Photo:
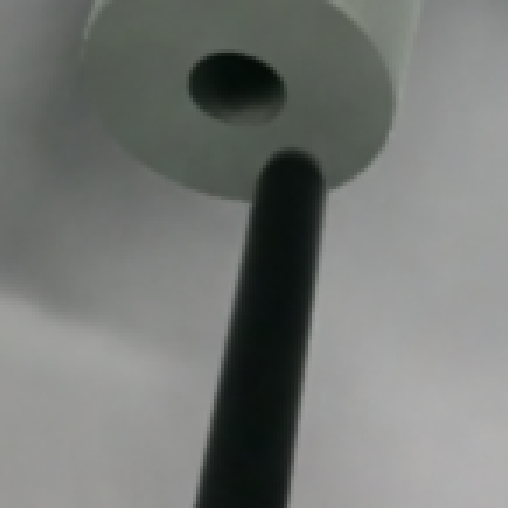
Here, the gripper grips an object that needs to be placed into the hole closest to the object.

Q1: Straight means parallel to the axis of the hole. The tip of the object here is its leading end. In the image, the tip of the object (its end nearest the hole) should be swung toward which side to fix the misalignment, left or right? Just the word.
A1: right
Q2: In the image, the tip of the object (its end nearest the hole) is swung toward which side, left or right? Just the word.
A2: left
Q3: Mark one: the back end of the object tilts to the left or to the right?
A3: right
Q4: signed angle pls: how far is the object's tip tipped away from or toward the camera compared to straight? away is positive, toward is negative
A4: +2°
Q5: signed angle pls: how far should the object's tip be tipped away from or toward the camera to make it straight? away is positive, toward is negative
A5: -2°
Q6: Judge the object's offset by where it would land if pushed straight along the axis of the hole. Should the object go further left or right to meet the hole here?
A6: left
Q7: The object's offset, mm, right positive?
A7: 4 mm
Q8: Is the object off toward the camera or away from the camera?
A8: away from the camera
